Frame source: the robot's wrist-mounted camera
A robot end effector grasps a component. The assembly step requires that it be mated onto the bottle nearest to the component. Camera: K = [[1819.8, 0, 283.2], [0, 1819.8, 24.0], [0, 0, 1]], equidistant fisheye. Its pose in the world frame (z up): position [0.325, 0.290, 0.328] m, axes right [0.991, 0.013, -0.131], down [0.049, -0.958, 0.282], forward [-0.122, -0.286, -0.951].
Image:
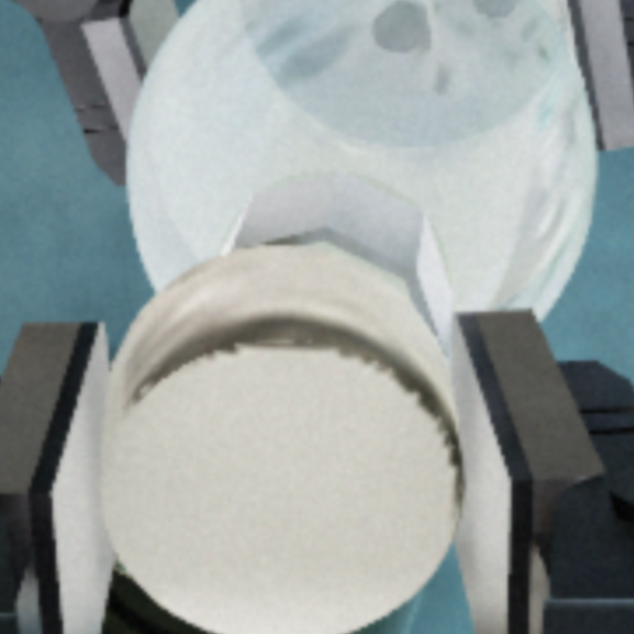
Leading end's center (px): [279, 395]
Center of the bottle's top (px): [316, 345]
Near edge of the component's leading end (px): [317, 246]
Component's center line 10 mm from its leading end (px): [281, 448]
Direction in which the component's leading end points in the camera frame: [-0.02, -0.27, 0.96]
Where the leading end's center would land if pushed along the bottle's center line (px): [300, 320]

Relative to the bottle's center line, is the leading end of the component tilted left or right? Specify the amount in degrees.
8° left

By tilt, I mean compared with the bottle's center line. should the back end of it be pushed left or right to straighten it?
left

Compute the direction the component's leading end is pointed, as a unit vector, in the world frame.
[-0.15, -0.01, -0.99]

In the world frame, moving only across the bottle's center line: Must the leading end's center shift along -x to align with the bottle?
No

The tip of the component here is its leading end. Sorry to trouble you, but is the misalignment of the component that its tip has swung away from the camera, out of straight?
Yes

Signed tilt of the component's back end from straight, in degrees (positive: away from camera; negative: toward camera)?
-3°

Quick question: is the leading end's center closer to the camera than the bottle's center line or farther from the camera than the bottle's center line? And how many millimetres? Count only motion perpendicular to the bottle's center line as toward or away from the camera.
2.3 mm closer

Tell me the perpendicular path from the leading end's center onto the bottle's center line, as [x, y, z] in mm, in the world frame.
[1.7, -2.7, 0.0]

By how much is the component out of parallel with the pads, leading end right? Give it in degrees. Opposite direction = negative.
0

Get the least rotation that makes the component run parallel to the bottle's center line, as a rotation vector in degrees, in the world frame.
[1, -9, 0]
